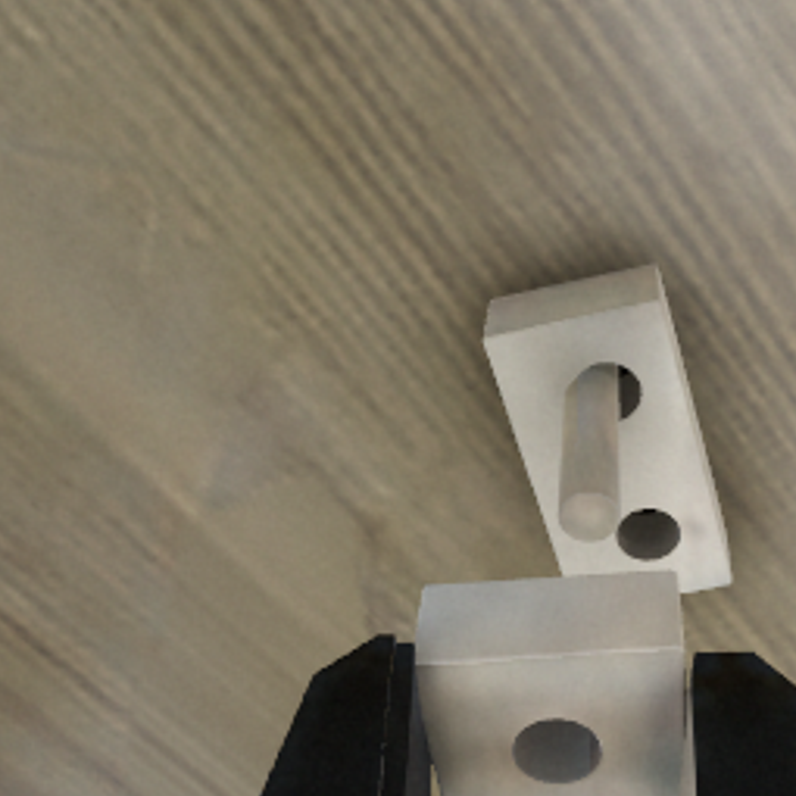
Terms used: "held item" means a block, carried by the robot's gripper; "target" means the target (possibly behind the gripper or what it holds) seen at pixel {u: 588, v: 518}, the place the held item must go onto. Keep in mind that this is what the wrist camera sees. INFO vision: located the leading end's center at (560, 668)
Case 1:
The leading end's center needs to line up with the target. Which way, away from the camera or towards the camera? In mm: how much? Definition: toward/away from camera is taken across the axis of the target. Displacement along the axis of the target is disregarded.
Away, 0.2 mm
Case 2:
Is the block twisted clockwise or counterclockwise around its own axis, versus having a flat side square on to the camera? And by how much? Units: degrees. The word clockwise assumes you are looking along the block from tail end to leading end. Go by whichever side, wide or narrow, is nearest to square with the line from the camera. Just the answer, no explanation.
Counterclockwise, 6.6°
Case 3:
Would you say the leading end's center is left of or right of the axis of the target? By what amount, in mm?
Left, 3.2 mm
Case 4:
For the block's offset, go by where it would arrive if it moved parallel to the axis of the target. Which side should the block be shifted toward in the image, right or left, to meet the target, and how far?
Right, 3.2 mm
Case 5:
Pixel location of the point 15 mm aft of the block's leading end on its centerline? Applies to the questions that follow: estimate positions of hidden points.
(558, 753)
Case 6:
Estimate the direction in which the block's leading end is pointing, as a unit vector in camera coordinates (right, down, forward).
[0.00, -0.59, 0.81]
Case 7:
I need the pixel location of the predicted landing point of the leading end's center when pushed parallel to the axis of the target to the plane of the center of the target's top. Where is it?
(566, 516)
